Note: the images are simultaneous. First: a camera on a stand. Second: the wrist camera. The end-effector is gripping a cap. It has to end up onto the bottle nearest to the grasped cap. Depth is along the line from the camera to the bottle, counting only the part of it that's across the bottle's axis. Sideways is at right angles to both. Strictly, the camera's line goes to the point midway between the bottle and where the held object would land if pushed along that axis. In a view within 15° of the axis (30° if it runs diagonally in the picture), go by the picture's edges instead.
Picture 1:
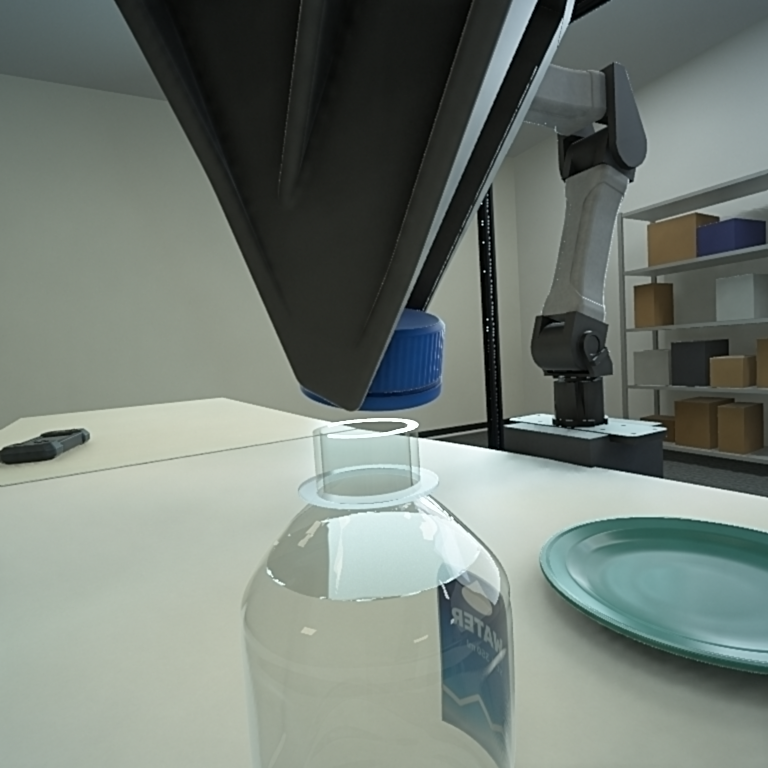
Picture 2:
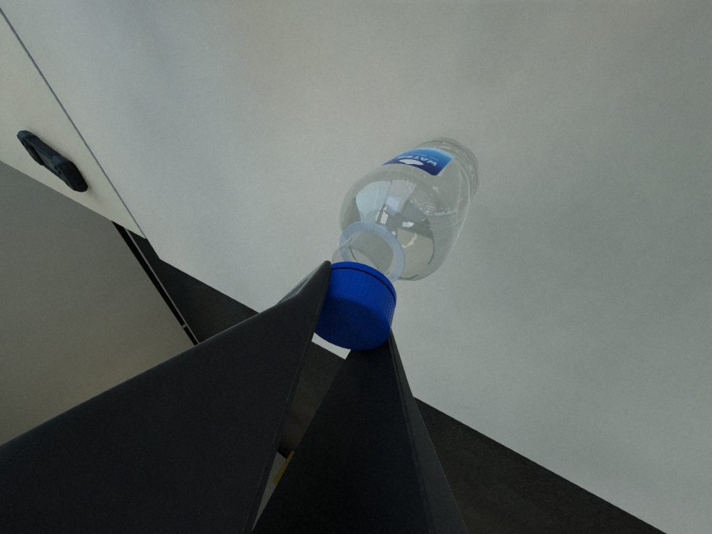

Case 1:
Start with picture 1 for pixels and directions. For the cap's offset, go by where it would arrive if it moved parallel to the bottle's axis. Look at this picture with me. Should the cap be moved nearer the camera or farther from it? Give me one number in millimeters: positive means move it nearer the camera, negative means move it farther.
-5.4 mm
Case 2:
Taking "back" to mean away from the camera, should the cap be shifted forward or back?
back
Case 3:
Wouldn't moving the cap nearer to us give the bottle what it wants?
No
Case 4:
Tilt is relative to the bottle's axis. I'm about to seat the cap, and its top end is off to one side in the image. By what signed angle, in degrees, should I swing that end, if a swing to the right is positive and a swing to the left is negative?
-5.0°
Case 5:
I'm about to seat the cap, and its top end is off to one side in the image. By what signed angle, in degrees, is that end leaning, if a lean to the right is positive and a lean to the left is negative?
5.0°
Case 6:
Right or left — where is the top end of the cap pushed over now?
It is pushed over to the right.
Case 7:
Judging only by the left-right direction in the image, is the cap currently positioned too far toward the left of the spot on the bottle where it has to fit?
No
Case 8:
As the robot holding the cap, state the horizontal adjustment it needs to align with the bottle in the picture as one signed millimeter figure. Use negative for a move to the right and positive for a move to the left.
+1.8 mm
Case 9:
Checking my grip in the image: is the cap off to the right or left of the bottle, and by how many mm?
Right, 1.8 mm
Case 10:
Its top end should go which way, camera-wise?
Away from the camera.
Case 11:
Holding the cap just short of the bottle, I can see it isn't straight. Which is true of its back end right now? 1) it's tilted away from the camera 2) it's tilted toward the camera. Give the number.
2
